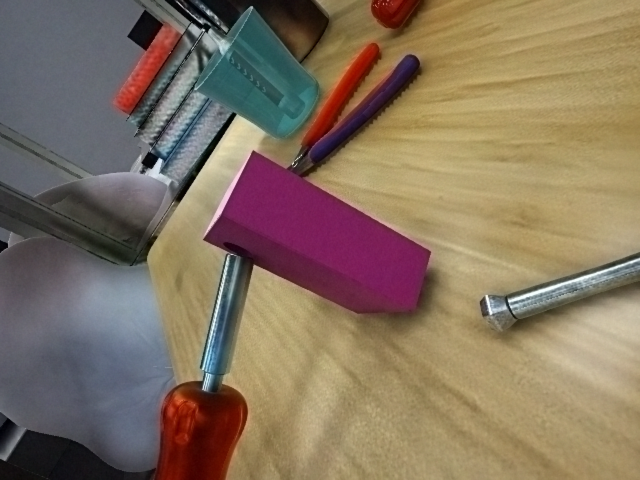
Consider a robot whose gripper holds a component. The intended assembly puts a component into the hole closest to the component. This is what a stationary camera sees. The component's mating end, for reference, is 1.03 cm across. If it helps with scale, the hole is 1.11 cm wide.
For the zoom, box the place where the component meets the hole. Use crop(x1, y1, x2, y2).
crop(160, 210, 300, 350)
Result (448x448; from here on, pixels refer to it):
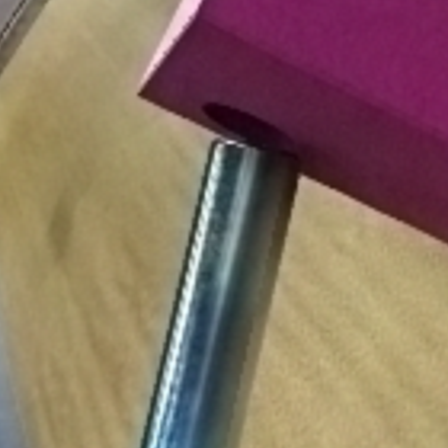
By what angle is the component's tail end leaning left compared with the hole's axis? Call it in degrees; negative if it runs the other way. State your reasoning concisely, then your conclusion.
Leading end at (258, 147)
30 mm back along its center line: (197, 417)
If it were straight, that would be at (139, 404)
The difference has a component of 59.7 px right
At about 9.52 px/mm, that's 59.7 / 9.52 = 6.3 mm
Its tail end leans asin(6.3 / 30) = 12° that way, so its leading end points left
Answer: -12
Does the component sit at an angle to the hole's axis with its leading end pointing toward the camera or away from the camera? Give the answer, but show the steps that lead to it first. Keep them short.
If it were straight, the component would be seen about 77° from end-on
It's seen about 87° from end-on
Its tail end leans 87 - 77 = 10° away from the camera, so its leading end points toward the camera
Answer: Toward
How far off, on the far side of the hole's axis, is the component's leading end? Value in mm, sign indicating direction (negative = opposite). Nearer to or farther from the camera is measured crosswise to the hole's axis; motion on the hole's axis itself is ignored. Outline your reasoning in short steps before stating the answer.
Leading end at (258, 147), hole at (249, 127)
Gap along the axis ≈ 1.4 mm
Pushed straight in, it lands at (263, 136)
Its miss has a component of 2.3 px away from the camera
Scale that way ≈ 2.16 px/mm
Offset = 2.3 / 2.16 = 1.1 mm
Answer: 1.1
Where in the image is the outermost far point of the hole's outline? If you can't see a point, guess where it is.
(244, 137)
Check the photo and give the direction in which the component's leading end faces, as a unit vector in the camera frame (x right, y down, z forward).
[0.19, -0.97, 0.13]
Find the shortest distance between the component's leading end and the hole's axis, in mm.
2.1
